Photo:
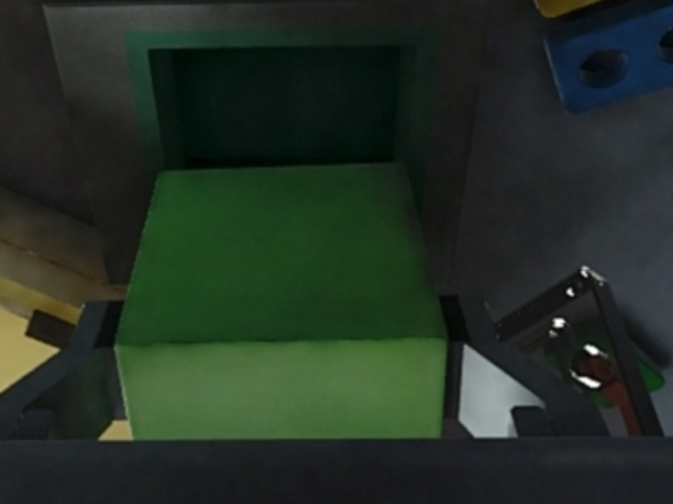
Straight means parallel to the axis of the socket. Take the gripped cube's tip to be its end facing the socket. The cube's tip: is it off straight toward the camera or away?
Away, by 10.9°.
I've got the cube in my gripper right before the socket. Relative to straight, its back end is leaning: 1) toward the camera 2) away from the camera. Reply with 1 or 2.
1
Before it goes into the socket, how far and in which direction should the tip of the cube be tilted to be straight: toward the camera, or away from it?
10.9° toward the camera
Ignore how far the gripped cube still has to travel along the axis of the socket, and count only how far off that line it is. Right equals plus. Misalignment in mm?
1.2 mm
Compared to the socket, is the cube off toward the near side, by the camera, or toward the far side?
Toward the far side, 29.1 mm.
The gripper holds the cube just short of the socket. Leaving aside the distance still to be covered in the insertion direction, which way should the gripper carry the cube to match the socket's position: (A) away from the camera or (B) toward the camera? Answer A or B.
B
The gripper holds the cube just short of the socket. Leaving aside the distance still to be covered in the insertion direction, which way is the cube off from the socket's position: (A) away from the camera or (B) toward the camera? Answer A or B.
A
